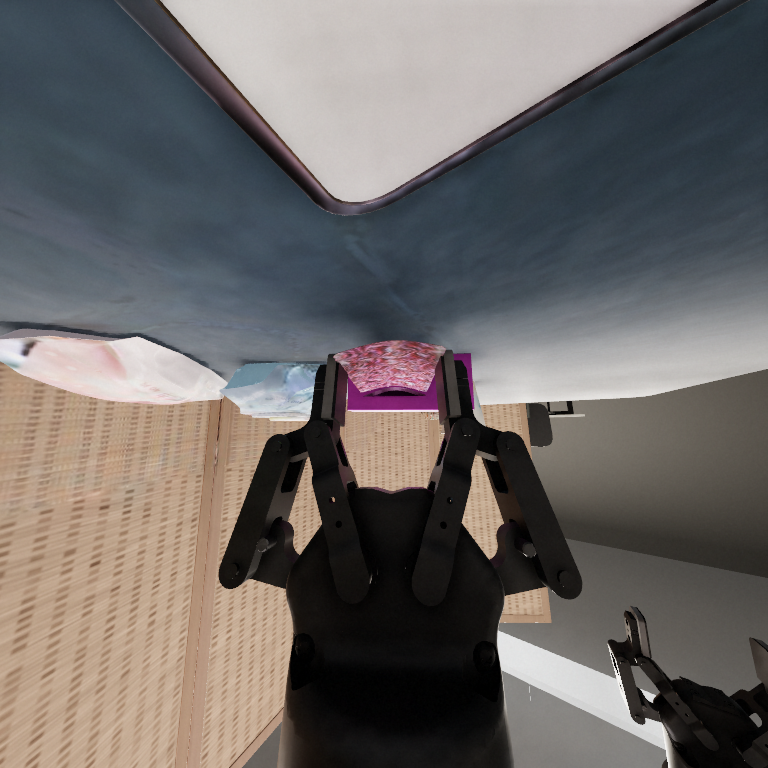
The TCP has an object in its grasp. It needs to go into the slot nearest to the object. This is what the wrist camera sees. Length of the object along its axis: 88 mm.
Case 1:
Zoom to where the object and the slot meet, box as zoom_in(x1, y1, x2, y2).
zoom_in(350, 310, 470, 430)
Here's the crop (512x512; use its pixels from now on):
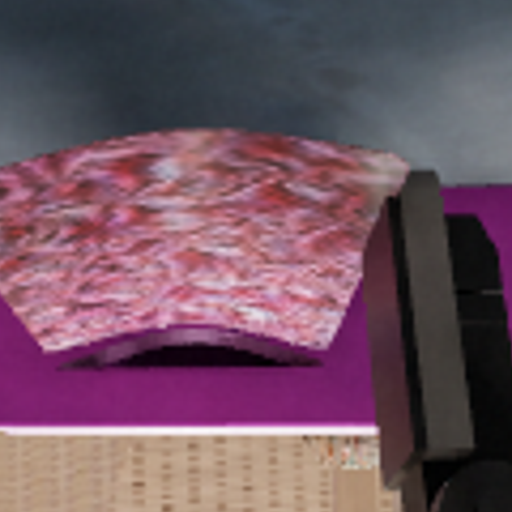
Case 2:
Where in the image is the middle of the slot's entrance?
(189, 348)
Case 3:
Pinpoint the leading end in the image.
(185, 337)
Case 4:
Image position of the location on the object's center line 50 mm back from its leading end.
(176, 258)
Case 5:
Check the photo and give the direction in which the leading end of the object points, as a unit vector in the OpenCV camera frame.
[0.07, 0.26, 0.96]
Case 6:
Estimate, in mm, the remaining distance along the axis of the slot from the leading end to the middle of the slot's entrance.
Can't tell exactly from nearly end-on: roughly 0 to 22 mm. A look from the side would settle it.
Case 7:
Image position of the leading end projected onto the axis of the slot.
(187, 336)
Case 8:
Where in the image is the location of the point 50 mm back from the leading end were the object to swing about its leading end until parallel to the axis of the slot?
(178, 289)
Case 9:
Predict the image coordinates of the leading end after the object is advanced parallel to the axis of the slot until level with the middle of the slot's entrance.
(187, 349)
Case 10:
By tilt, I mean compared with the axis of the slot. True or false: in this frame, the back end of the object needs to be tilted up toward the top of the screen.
False
